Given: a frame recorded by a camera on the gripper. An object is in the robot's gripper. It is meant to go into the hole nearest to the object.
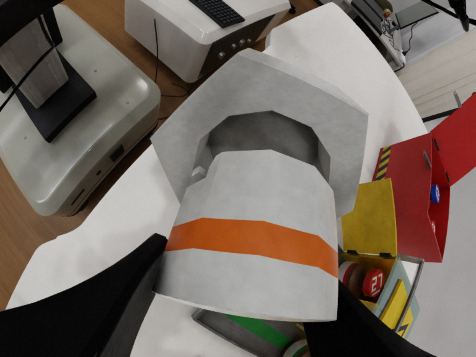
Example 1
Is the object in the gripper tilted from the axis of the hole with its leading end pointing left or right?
Right

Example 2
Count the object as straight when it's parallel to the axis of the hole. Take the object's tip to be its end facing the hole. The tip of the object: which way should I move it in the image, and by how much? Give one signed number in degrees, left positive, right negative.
3°

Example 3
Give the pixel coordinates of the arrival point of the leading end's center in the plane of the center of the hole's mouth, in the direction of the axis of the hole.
(261, 187)

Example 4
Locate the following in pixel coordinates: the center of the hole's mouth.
(261, 178)

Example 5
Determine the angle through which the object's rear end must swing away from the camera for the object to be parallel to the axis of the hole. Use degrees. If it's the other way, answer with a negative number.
-13

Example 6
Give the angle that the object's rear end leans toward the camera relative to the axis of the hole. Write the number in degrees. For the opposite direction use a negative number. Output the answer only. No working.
-13

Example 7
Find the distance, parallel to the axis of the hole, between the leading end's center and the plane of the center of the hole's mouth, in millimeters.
10.0 mm

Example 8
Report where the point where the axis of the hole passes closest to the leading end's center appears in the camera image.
(260, 192)

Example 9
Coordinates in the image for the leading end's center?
(260, 201)

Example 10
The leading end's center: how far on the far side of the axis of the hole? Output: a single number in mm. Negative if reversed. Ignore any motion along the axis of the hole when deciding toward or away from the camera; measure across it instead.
5.3

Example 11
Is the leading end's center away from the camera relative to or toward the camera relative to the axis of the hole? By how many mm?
Away, 5.3 mm

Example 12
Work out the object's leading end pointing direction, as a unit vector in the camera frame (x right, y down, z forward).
[0.17, -0.77, 0.61]

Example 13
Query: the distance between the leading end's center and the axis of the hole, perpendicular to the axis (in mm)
5.3 mm
